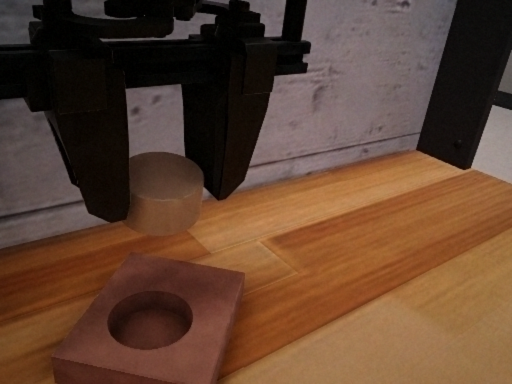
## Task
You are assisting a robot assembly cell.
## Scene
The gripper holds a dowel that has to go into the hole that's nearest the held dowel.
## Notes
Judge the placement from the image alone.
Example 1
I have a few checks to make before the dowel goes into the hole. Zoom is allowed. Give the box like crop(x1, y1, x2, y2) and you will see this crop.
crop(0, 94, 290, 384)
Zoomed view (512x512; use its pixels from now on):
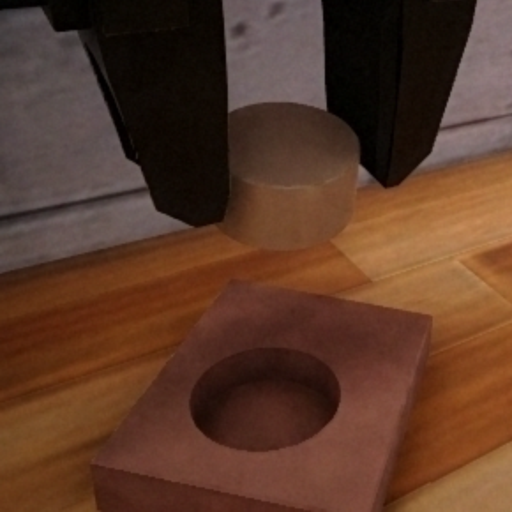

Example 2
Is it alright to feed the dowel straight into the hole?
Not yet. Swing the dowel's top 10 deg away from the viewer, pivoting on its lower end. Shift the dowel 3 mm to the left and 16 mm toward the viewer. Then guide it straight in.
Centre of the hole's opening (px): [266, 395]
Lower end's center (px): [281, 204]
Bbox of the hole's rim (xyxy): [189, 347, 340, 451]
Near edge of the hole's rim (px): [266, 451]
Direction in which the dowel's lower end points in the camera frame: [-0.16, 0.80, 0.58]
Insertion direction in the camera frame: [-0.10, 0.89, 0.45]
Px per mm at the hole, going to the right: 5.5
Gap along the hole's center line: 32 mm
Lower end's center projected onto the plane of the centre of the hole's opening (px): [281, 340]
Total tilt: 10 deg
